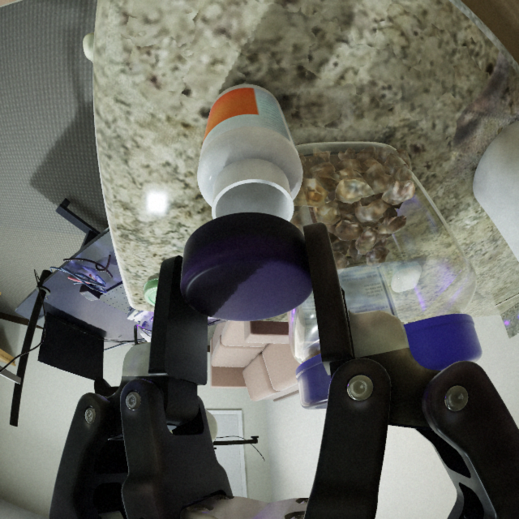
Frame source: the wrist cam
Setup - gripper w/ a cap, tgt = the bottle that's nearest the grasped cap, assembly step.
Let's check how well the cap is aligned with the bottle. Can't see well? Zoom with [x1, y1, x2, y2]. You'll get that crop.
[110, 150, 330, 370]
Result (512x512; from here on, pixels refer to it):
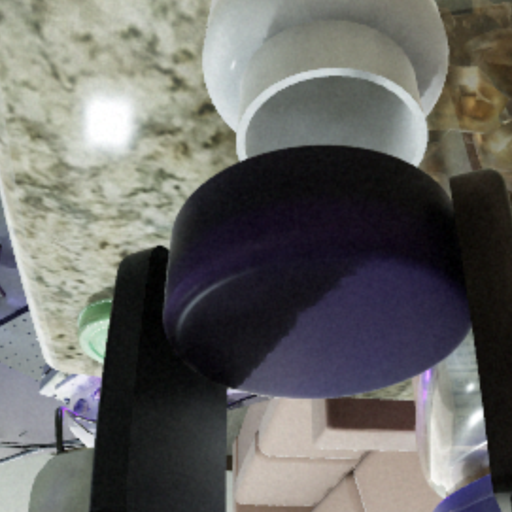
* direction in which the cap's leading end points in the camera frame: [-0.09, -0.81, 0.59]
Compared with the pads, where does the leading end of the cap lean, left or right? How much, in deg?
3 degrees left
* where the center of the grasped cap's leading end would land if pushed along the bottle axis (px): (310, 115)
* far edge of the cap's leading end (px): (322, 319)
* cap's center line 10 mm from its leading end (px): (320, 308)
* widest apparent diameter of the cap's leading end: 287 px
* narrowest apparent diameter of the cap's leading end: 176 px
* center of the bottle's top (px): (332, 145)
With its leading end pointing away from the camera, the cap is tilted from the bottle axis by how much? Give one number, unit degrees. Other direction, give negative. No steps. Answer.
0
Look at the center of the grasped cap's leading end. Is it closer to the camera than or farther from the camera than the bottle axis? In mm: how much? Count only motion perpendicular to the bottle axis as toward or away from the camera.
7.3 mm closer
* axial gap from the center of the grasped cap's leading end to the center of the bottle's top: 27.8 mm
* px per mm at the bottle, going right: 5.7
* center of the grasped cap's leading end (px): (315, 247)
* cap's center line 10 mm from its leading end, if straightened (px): (318, 308)
